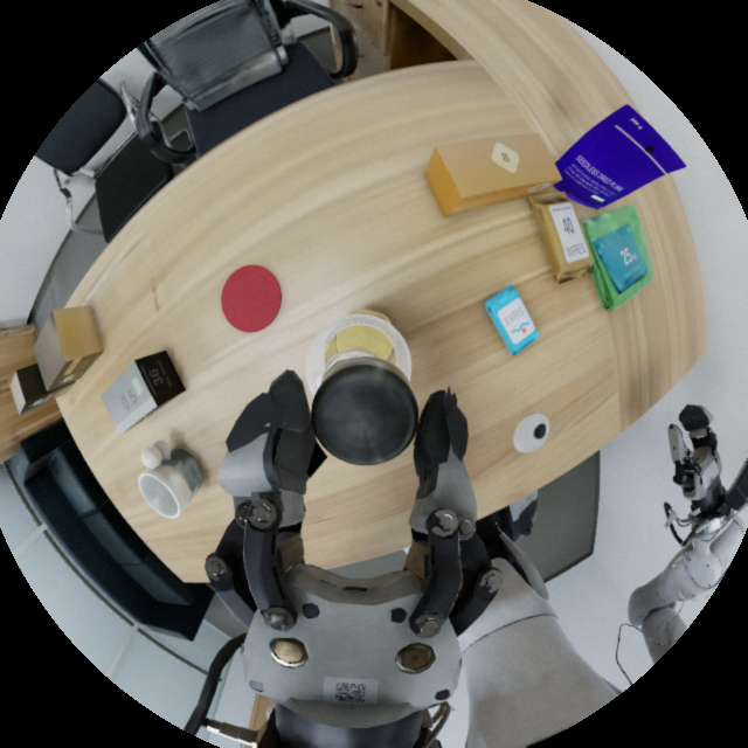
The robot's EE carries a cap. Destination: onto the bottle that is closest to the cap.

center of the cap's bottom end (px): x=366, y=403
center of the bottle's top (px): x=354, y=392
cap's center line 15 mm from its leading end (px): x=364, y=417
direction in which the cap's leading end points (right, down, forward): [0.01, -0.26, 0.97]
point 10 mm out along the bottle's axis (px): x=353, y=399
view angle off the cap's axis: 21 degrees
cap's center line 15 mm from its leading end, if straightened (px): x=365, y=417
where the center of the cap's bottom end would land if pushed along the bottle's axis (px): x=367, y=390

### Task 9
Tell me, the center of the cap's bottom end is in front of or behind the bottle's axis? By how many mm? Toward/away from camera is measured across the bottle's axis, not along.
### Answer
in front, 1.9 mm

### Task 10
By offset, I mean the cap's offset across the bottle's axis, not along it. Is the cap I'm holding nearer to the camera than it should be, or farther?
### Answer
It's nearer than it should be.
